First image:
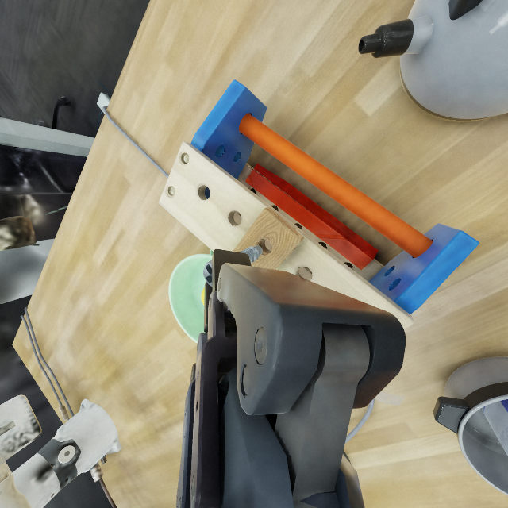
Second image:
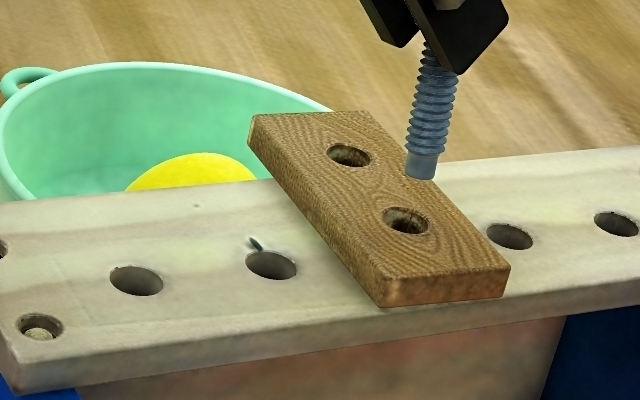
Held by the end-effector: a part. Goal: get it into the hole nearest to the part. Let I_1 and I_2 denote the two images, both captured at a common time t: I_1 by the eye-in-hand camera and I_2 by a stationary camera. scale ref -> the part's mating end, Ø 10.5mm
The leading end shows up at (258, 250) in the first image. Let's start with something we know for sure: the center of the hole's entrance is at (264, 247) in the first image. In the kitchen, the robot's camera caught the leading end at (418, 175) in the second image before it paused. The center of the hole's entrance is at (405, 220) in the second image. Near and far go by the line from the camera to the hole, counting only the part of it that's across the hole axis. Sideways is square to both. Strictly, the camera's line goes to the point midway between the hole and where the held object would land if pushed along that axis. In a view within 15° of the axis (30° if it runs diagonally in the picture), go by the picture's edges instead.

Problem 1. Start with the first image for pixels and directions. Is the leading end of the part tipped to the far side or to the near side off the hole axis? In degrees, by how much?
near side, 10°

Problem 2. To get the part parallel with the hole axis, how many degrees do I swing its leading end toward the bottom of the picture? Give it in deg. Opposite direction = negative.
+1
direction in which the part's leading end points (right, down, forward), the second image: [-0.17, 0.93, 0.33]
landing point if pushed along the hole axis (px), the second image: (406, 223)
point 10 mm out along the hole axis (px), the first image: (259, 249)
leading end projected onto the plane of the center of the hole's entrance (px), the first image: (265, 246)
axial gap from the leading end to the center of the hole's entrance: 15 mm
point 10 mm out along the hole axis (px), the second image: (413, 189)
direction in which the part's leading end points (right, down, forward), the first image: [0.53, -0.32, 0.78]

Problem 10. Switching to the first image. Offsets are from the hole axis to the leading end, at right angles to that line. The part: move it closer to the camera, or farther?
Farther
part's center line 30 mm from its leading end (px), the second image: (439, 70)

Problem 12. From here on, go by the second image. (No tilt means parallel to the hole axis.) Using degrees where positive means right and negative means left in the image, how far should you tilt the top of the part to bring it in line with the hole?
4°

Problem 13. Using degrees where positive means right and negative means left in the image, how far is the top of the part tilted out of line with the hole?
-4°

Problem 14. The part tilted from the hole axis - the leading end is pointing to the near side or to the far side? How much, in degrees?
near side, 10°

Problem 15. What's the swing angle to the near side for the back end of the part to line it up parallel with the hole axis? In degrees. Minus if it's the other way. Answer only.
+10

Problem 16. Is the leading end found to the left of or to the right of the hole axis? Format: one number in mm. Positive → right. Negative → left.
0

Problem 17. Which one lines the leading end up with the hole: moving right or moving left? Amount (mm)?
0 mm
